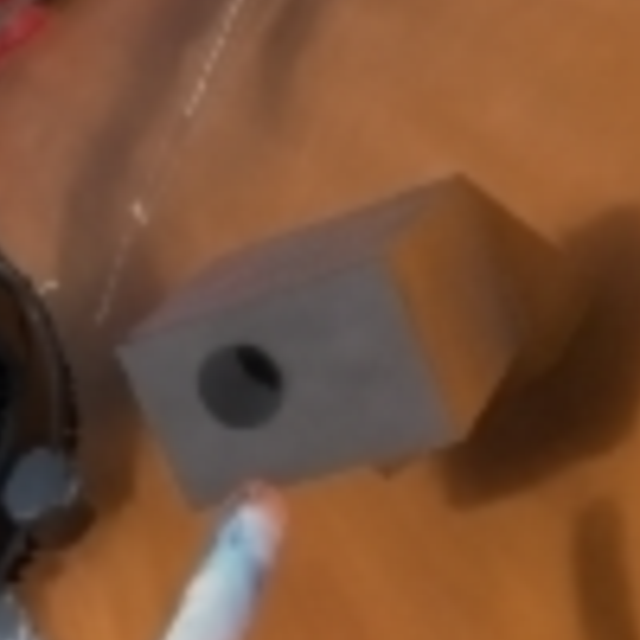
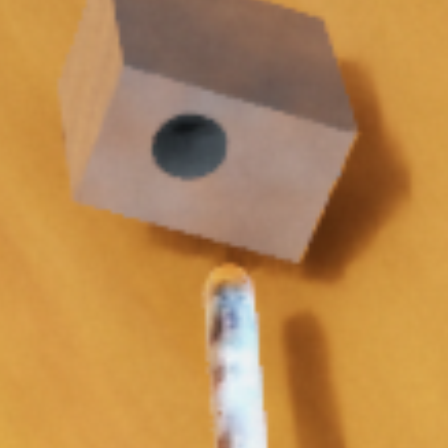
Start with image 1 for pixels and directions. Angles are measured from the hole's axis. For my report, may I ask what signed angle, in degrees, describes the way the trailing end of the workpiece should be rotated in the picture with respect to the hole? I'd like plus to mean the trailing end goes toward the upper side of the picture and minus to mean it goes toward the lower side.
+8°
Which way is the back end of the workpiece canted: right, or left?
It's canted right.
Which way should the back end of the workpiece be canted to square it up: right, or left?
It should be canted left.
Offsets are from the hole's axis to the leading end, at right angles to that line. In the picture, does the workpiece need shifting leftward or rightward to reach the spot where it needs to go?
It needs shifting leftward.
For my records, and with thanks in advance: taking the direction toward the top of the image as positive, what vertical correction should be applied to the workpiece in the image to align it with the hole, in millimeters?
+3.5 mm
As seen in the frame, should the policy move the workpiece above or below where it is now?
Above
